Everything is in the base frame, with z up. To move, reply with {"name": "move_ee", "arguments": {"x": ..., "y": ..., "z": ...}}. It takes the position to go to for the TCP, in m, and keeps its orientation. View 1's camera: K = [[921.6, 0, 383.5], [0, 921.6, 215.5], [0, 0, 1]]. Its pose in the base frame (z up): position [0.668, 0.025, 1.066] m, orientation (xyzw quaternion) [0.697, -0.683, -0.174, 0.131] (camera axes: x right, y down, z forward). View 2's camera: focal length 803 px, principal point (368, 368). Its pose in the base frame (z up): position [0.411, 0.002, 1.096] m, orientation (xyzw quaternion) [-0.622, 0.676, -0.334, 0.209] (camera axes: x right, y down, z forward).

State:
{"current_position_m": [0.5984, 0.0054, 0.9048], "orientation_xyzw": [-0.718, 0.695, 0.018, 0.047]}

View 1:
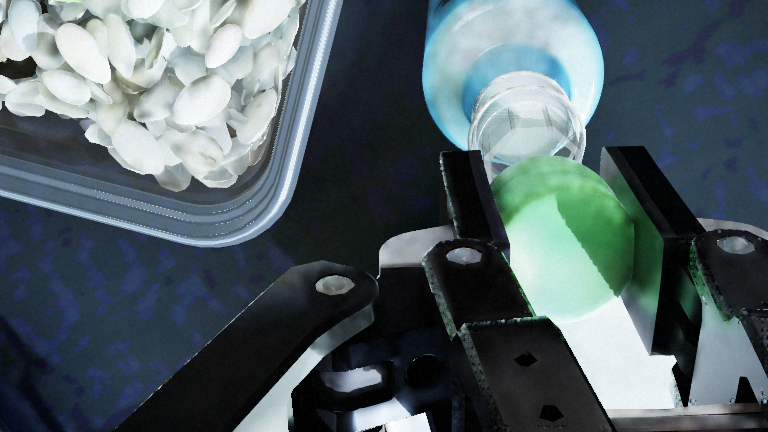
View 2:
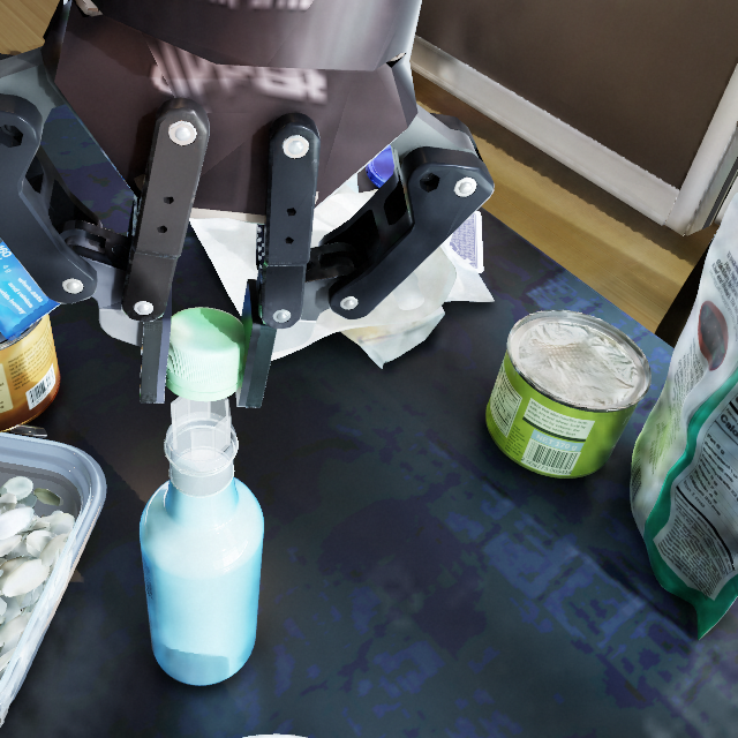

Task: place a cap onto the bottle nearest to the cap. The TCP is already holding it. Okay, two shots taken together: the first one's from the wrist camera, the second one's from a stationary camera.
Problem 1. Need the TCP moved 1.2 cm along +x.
{"name": "move_ee", "arguments": {"x": 0.6104, "y": 0.0054, "z": 0.9048}}
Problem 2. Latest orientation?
[-0.718, 0.695, 0.018, 0.047]
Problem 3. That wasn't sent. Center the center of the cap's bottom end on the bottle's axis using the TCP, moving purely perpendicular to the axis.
{"name": "move_ee", "arguments": {"x": 0.6004, "y": 0.0059, "z": 0.9048}}
